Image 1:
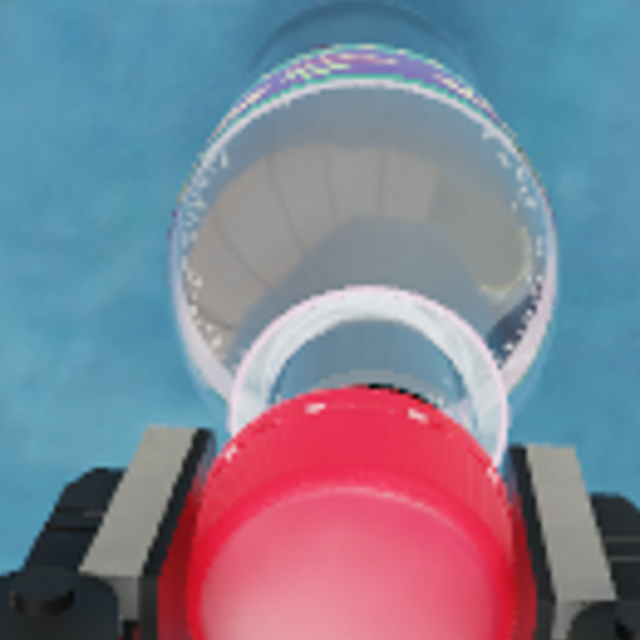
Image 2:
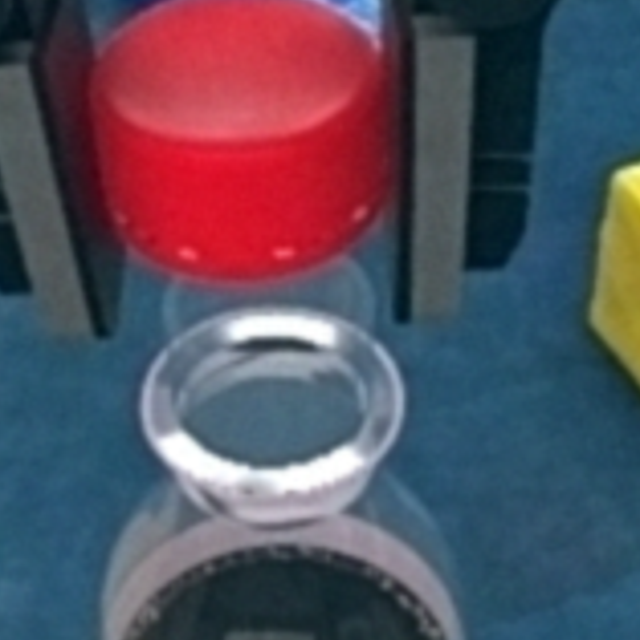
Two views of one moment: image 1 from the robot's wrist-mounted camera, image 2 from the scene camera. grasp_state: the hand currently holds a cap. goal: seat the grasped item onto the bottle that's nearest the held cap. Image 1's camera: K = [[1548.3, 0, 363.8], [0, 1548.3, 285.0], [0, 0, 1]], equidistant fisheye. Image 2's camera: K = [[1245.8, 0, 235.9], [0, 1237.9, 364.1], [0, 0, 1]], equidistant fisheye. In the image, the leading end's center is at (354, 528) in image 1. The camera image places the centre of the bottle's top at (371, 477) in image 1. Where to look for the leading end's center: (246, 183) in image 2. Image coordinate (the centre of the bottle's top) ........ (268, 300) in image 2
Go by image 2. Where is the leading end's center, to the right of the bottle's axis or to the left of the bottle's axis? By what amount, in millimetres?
2 mm left
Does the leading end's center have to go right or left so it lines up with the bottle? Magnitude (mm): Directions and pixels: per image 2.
2 mm right
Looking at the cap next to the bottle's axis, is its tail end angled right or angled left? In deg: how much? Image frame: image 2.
1° left
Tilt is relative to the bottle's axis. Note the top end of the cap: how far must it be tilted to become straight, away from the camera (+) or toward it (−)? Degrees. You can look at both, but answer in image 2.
4°
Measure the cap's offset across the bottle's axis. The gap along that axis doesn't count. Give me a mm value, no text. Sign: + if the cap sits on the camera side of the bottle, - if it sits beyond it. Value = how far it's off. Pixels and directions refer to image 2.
-2
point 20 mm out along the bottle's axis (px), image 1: (373, 559)
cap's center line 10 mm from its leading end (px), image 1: (352, 581)
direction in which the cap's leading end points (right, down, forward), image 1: [0.02, -0.35, 0.94]
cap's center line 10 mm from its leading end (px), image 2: (239, 112)
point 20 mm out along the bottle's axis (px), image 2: (262, 164)
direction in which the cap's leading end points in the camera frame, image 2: [0.07, 0.64, 0.77]
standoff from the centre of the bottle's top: 16 mm
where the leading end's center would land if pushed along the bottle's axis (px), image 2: (252, 292)
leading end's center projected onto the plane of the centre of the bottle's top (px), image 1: (354, 464)
